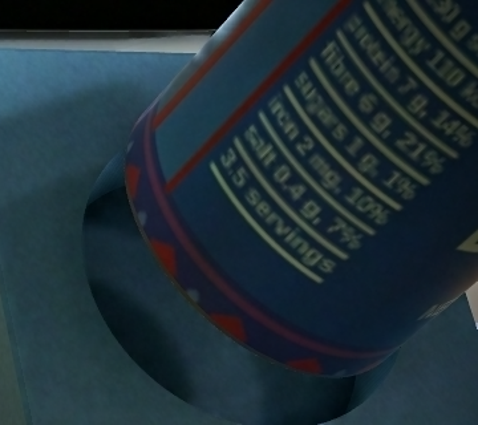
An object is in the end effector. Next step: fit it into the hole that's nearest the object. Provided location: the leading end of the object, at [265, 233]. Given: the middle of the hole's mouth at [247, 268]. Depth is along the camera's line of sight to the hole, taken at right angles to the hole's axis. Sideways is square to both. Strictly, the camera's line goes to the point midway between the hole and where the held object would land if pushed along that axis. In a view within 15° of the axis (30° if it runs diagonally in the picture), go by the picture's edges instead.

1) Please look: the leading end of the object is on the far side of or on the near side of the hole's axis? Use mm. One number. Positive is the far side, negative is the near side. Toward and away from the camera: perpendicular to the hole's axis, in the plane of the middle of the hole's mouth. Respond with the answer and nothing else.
-3.4
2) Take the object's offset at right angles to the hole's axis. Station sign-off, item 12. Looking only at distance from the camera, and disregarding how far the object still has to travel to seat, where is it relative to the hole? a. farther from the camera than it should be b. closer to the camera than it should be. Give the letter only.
b
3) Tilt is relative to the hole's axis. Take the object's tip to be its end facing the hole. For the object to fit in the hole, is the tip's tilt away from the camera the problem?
No
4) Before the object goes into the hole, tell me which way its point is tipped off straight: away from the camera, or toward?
Toward
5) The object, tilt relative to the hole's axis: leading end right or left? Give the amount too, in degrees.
6° left
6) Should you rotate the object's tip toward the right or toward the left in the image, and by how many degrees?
Toward the right, 6°
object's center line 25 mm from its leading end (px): [336, 164]
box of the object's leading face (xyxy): [122, 99, 400, 379]
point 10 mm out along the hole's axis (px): [265, 246]
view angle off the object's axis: 55°
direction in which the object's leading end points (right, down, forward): [-0.55, 0.58, 0.61]
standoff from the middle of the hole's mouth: 17.5 mm
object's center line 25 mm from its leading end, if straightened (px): [314, 172]
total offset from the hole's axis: 3.8 mm
